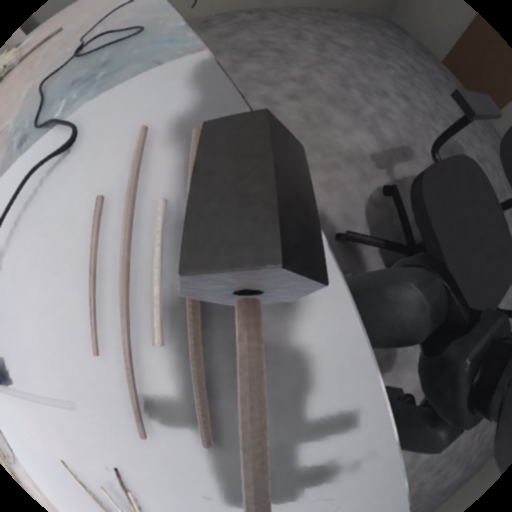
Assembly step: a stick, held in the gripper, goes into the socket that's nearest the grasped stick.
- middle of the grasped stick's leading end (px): (247, 301)
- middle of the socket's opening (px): (248, 292)
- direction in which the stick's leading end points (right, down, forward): [-0.04, -0.87, 0.49]
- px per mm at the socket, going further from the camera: 0.8
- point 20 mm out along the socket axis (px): (250, 366)
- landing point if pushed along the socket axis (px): (247, 293)

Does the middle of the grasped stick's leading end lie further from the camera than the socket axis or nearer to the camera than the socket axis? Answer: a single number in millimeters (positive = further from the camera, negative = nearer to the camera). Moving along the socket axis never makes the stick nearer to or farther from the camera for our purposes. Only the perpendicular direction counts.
0.6

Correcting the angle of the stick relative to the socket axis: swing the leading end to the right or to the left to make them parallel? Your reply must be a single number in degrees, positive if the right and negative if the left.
1

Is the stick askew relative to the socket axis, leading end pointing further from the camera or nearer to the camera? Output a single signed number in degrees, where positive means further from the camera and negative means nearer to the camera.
7

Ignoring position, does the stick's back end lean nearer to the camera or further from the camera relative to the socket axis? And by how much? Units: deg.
nearer, 7°
